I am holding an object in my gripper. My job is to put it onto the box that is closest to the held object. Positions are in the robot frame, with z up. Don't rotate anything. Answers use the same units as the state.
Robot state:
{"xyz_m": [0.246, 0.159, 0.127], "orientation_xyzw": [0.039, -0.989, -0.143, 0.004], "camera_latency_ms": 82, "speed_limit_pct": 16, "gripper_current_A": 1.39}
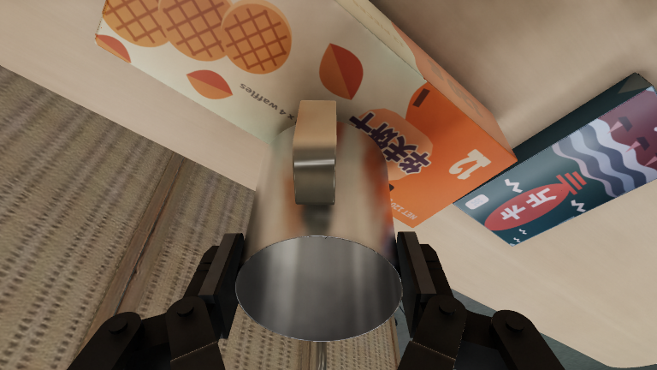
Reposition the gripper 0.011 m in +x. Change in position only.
[0.011, 0.000, 0.000]

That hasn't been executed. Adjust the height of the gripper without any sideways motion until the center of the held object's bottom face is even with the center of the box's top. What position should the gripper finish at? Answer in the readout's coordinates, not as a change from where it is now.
[0.246, 0.159, 0.109]
